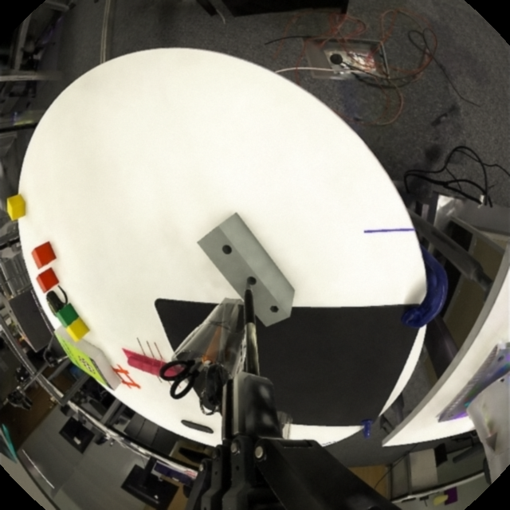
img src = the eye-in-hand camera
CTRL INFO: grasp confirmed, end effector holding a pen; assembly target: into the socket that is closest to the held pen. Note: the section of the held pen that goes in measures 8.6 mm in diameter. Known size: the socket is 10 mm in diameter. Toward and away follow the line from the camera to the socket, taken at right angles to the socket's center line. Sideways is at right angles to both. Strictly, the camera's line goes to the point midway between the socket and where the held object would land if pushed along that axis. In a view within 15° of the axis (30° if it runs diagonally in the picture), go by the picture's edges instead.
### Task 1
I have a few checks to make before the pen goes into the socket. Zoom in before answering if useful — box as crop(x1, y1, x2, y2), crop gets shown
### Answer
crop(190, 230, 290, 330)
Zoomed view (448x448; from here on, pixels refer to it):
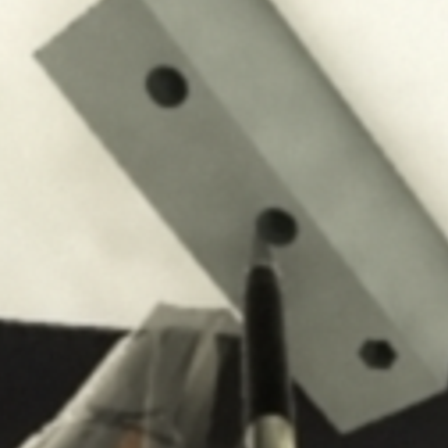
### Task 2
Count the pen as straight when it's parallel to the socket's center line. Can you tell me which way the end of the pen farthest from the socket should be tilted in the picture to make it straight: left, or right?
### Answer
Left
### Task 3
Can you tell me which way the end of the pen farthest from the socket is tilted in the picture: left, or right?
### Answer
Right
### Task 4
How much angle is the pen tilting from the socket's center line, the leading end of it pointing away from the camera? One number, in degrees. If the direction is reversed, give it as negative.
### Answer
+8
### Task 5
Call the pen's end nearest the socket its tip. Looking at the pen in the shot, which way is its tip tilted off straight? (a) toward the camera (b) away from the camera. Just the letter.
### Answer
b
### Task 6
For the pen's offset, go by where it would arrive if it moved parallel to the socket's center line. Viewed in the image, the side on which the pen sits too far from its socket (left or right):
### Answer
Left
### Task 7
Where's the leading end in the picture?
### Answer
[259, 231]
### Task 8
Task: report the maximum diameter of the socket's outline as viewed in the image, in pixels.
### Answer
44 px
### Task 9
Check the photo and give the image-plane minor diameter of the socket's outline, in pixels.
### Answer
36 px
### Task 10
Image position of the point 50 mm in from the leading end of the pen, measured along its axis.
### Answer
[266, 367]
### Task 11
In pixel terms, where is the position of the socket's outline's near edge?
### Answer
[285, 211]
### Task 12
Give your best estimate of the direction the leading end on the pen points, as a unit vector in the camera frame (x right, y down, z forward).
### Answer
[-0.05, -0.40, 0.91]
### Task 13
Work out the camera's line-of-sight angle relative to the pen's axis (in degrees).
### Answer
30°
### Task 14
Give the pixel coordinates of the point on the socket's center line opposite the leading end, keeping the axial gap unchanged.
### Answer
[273, 233]
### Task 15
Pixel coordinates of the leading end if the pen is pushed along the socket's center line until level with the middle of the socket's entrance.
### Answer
[262, 225]
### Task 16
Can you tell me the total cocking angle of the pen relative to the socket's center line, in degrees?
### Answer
17°
